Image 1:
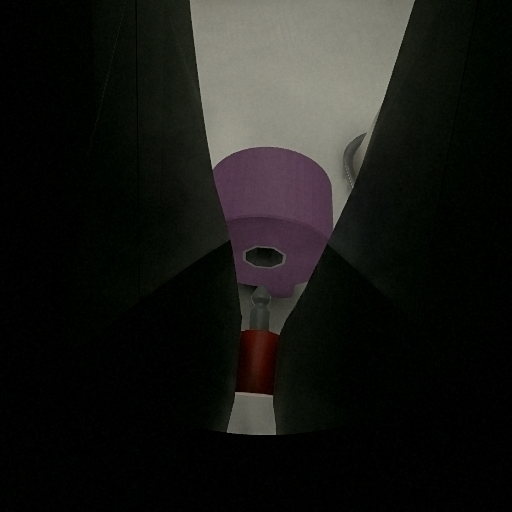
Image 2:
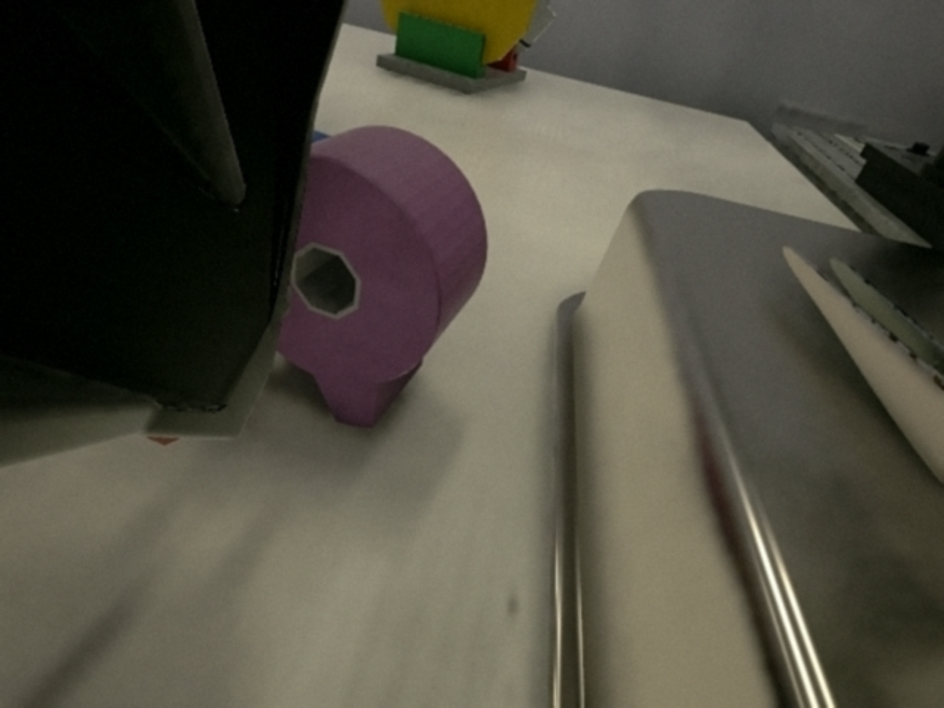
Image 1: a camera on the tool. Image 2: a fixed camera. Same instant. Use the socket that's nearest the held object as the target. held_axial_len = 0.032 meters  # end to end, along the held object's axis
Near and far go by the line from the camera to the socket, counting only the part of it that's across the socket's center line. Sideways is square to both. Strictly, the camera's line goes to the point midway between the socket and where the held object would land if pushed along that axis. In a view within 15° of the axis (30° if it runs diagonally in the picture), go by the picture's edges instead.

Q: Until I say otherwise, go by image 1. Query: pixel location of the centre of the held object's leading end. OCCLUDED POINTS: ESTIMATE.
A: (262, 285)

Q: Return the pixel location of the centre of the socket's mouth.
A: (264, 257)

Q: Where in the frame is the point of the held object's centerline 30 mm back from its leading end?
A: (254, 389)

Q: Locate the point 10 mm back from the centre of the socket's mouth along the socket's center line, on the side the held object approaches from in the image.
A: (262, 284)

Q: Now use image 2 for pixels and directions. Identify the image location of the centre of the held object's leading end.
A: (286, 288)

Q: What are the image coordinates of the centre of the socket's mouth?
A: (325, 282)

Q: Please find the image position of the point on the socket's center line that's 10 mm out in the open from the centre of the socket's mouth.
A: (294, 304)

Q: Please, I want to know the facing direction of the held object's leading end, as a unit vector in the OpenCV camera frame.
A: [0.34, -0.56, 0.76]

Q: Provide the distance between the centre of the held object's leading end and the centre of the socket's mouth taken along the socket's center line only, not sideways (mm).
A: 12.5 mm

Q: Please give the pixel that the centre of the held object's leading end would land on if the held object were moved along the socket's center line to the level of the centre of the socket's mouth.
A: (326, 261)

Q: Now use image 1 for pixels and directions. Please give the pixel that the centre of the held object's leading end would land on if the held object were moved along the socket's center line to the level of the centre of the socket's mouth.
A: (264, 251)

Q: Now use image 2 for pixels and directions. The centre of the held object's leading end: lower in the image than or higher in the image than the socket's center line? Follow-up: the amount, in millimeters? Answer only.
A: higher, 2.8 mm

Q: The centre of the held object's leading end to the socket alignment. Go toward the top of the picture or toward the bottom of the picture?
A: down

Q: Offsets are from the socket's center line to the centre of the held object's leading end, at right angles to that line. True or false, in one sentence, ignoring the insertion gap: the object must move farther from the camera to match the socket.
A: True, it must move farther from the camera.

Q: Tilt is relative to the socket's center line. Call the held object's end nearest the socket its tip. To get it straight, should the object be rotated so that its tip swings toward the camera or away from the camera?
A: Away from the camera

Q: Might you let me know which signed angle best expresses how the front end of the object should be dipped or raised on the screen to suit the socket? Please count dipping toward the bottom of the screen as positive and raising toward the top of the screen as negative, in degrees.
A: +3°
